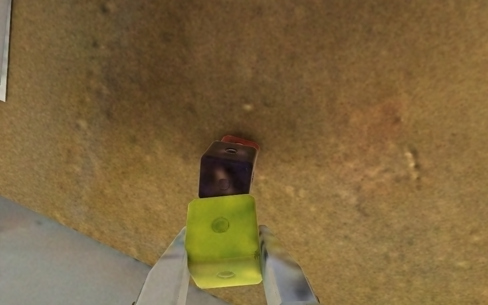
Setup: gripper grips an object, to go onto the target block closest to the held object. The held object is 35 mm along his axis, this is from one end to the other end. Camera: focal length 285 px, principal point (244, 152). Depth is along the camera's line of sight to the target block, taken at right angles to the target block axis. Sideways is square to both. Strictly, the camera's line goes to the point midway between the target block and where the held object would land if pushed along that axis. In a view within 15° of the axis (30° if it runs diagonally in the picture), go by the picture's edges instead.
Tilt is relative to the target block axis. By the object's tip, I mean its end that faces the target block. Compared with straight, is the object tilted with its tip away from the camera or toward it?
It's tilted with its tip toward the camera.

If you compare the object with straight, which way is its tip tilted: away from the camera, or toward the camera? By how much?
Toward the camera, 19 degrees

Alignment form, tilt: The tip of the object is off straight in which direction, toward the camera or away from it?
The tip is off straight by 19° toward the camera.

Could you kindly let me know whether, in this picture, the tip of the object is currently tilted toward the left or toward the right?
The tip is tilted toward the left.

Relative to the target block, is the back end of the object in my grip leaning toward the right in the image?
Yes

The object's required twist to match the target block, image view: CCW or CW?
CW

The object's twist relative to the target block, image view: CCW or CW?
CCW

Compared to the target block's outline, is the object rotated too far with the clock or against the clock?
against

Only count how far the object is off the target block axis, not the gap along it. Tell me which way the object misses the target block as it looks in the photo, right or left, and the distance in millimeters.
Right, 7.8 millimeters

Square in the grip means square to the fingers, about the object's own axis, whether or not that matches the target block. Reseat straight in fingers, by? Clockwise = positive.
+9°

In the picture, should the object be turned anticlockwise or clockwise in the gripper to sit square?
clockwise

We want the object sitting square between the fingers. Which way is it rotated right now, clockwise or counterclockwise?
Right now it's rotated counterclockwise, by 9°.
